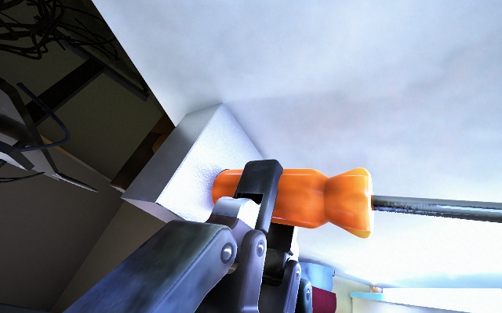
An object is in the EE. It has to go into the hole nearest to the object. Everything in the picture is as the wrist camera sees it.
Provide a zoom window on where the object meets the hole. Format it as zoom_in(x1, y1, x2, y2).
zoom_in(120, 33, 400, 313)
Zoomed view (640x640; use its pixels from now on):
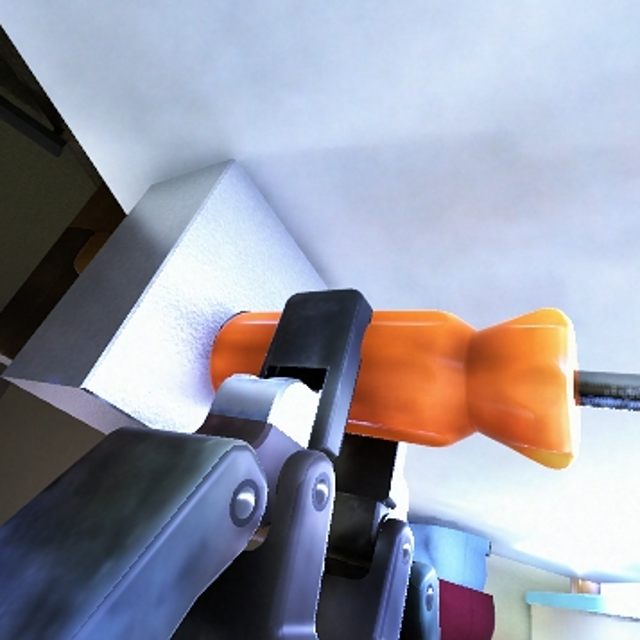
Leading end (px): (240, 361)
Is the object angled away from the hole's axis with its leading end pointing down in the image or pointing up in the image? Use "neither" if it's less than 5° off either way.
neither
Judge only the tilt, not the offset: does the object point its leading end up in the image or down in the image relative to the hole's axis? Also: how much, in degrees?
Up, 0.8°
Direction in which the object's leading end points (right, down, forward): [-0.81, 0.05, 0.58]
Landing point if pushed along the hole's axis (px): (233, 361)
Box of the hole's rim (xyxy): [210, 310, 277, 411]
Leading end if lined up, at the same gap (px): (253, 360)
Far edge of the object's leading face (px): (268, 363)
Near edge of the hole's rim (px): (210, 357)
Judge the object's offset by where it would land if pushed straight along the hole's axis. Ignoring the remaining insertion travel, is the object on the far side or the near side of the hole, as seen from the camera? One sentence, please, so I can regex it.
It is on the near side.
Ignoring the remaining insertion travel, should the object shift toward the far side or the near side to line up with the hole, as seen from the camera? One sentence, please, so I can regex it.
It should shift toward the far side.
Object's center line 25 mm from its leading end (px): (306, 366)
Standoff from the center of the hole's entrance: 3.0 mm
